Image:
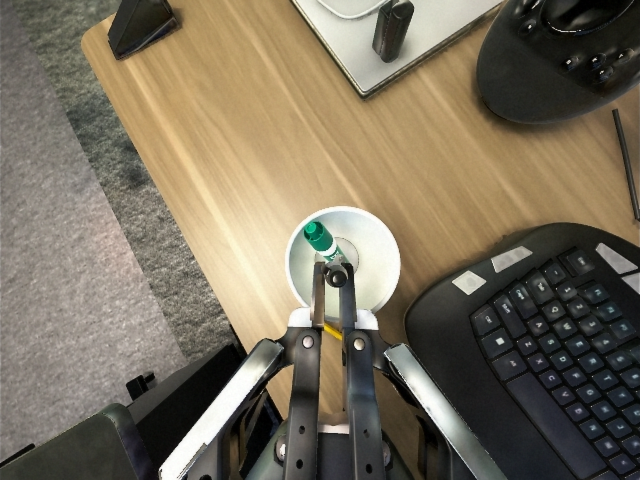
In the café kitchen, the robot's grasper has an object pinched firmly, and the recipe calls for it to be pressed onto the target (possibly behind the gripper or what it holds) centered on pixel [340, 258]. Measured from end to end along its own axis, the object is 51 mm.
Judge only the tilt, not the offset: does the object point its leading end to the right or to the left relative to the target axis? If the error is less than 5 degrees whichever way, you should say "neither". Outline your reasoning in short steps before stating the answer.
Leading end at (332, 270)
50 mm back along its center line: (338, 279)
If it were straight, that would be at (333, 280)
The difference has a component of 4.3 px to the right
At about 2.44 px/mm, that's 4.3 / 2.44 = 1.8 mm
Its rear end leans asin(1.8 / 50) = 2° that way, so its leading end points to the left
=> neither
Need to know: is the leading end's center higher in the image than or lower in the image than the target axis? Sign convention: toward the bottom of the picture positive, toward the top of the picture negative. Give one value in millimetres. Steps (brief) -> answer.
Leading end at (332, 270), target at (340, 258)
Gap along the axis ≈ 23.8 mm
Pushed straight on, it lands at (332, 267)
Its miss has a component of 9.9 px toward the bottom of the picture
Scale that way ≈ 1.28 px/mm
Offset = 9.9 / 1.28 = 7.7 mm
=> +7.7
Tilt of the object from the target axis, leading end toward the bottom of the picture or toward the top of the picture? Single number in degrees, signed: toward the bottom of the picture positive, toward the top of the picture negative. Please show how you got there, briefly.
Leading end at (332, 270)
50 mm back along its center line: (338, 279)
If it were straight, that would be at (333, 280)
The difference has a component of 1.4 px toward the top of the picture
At about 2.46 px/mm, that's 1.4 / 2.46 = 0.6 mm
Its rear end leans asin(0.6 / 50) = 1° that way, so its leading end points toward the bottom of the picture
=> +1
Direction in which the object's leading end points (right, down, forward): [0.02, 0.08, 1.00]
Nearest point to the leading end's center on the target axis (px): (342, 258)
